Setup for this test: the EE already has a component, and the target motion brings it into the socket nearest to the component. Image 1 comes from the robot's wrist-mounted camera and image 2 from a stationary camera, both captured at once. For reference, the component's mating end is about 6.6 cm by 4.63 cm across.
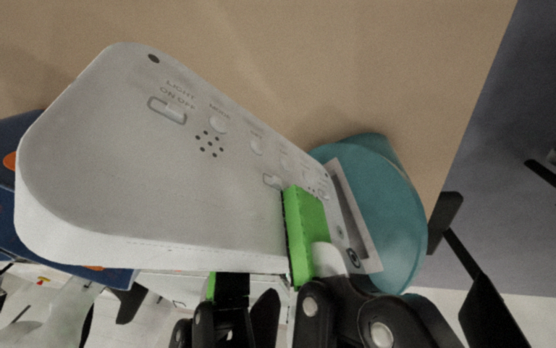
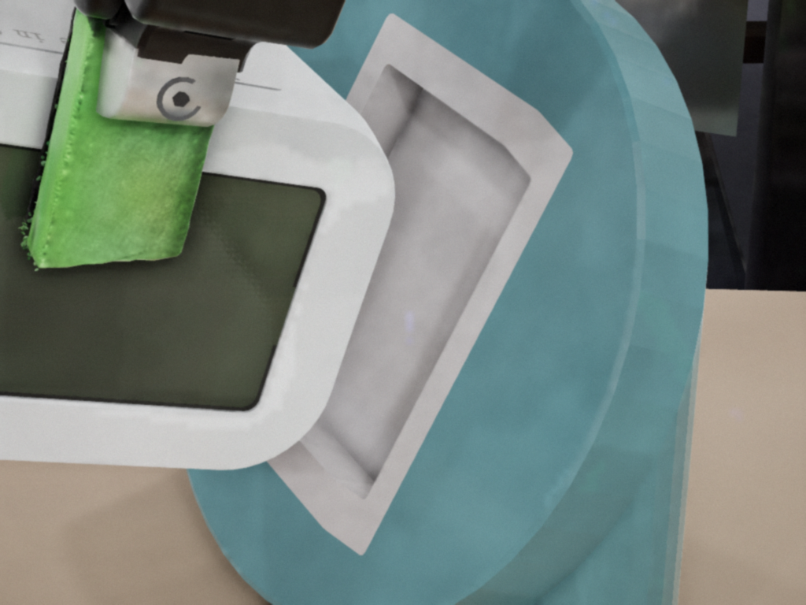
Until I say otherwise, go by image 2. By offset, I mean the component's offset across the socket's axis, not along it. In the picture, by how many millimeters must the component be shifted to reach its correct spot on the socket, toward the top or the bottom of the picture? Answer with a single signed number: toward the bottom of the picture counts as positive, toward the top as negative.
+1.9 mm
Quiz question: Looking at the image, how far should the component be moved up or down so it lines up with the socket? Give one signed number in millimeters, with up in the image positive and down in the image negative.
-1.9 mm
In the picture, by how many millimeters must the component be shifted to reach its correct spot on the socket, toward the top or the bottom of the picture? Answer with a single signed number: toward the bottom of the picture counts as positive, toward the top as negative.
+1.9 mm
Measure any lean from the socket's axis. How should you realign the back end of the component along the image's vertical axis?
Tilt it up
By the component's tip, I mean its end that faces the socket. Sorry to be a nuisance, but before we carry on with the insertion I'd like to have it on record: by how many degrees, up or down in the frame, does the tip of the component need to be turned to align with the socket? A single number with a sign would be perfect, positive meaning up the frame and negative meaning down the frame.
-7°
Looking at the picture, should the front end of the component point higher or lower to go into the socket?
lower
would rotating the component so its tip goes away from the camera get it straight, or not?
yes
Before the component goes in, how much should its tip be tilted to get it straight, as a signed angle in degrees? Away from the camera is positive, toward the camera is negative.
+10°
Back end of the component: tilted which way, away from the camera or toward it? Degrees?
Away from the camera, 10°
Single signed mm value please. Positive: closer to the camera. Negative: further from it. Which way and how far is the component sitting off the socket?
-1.0
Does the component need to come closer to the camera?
Yes.
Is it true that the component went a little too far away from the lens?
Yes
